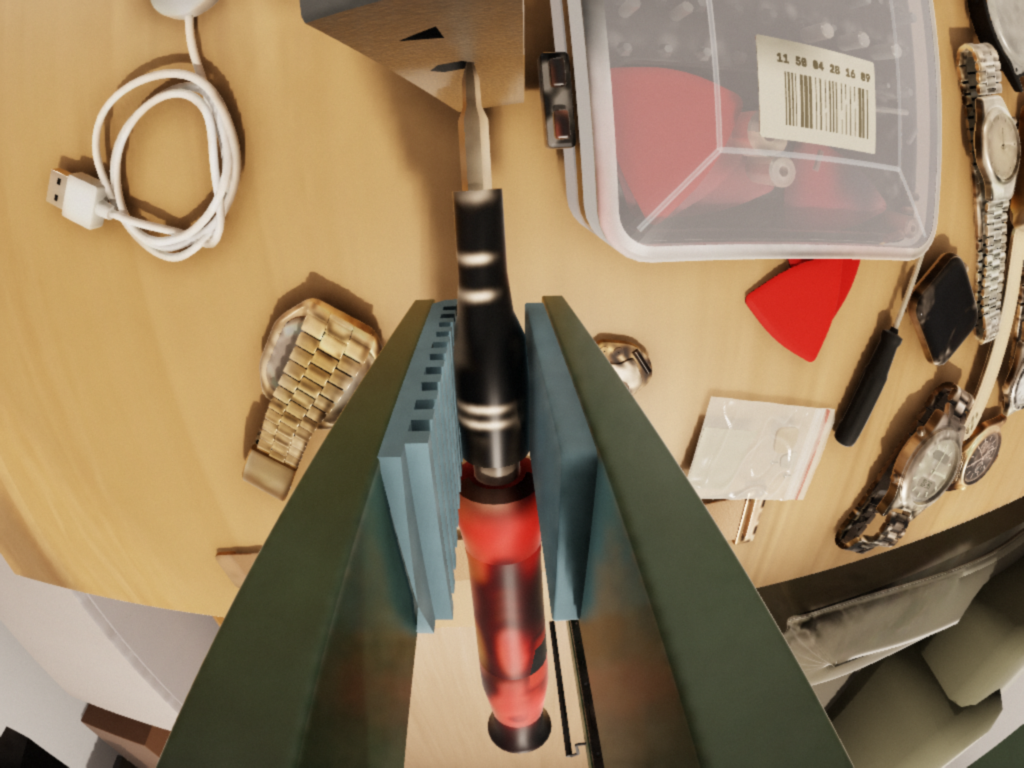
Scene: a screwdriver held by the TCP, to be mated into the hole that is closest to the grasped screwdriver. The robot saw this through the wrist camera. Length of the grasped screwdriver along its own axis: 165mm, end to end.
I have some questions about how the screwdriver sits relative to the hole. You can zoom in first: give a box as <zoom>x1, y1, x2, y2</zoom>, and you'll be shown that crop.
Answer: <zoom>330, 0, 600, 270</zoom>
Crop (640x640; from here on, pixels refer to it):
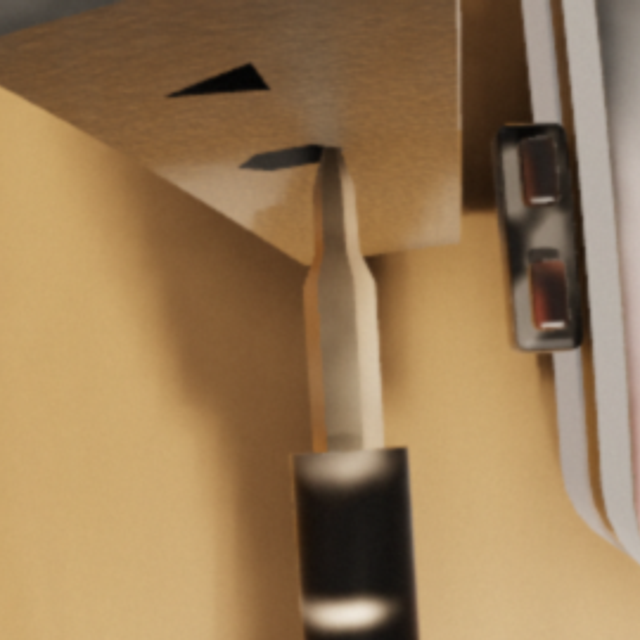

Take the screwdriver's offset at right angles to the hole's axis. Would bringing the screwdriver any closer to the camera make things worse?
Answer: Yes

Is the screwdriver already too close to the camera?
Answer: Yes

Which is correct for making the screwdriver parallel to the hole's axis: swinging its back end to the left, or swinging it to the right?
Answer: Right

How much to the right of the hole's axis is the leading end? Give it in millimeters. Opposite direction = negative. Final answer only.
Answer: 2

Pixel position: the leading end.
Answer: (331, 148)

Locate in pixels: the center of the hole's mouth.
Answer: (290, 158)

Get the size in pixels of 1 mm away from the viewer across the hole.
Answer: 3.2

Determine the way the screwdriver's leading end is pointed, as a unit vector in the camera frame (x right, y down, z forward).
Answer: [-0.05, -0.91, -0.42]

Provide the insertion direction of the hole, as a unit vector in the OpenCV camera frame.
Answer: [-0.14, -0.89, -0.44]

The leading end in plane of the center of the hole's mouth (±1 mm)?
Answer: Yes

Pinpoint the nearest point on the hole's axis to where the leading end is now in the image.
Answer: (291, 162)

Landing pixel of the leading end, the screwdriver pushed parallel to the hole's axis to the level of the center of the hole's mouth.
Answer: (330, 144)
